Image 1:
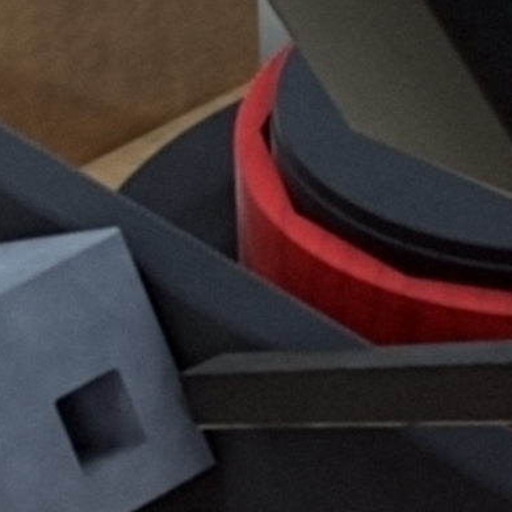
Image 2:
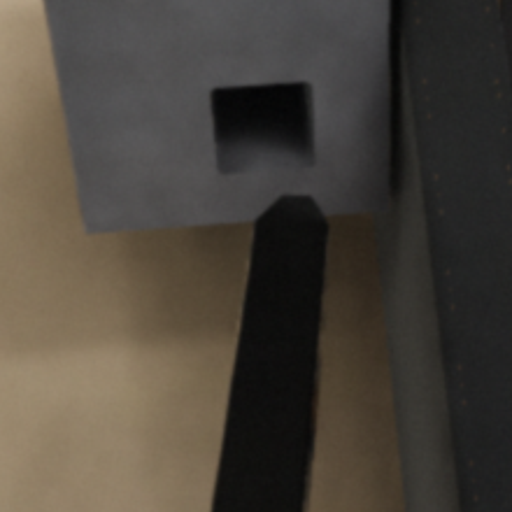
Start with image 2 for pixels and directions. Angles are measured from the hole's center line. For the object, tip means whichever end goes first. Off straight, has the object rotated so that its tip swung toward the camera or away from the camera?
Away from the camera

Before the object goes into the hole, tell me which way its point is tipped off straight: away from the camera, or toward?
Away

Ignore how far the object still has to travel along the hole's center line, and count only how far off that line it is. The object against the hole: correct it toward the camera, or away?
away

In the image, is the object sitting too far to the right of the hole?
Yes

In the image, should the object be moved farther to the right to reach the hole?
No

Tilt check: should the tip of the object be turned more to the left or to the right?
left

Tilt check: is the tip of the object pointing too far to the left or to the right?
right

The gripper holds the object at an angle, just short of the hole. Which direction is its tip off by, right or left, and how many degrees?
Right, 8 degrees
